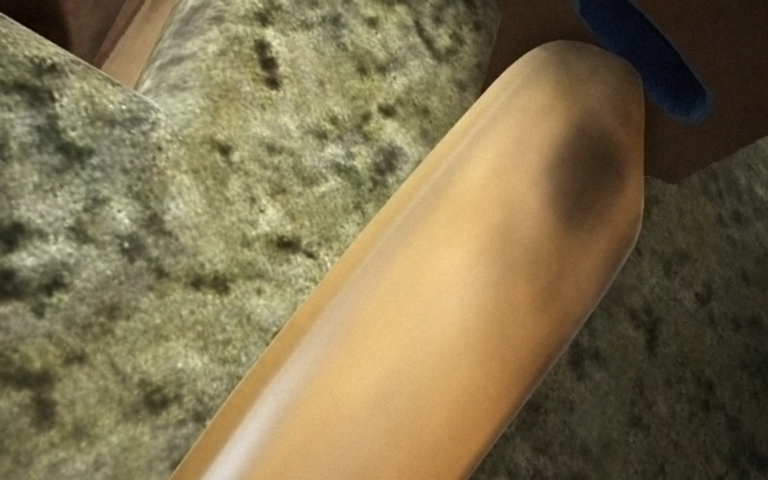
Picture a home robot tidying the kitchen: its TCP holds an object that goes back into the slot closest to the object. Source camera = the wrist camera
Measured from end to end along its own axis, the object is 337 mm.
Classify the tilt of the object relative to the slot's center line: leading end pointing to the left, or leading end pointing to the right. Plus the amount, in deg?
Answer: Right, 3°

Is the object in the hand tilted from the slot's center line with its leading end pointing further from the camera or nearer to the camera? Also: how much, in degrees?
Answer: Further, 1°

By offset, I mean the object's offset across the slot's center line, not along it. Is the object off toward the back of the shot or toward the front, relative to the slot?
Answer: Toward the back

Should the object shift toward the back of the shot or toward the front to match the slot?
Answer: Toward the front
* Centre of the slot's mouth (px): (643, 52)
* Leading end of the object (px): (615, 77)
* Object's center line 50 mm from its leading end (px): (499, 233)
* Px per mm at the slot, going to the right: 5.3
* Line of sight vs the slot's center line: 32°
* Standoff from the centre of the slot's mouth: 9 mm
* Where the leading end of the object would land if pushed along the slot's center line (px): (629, 53)
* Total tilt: 3°
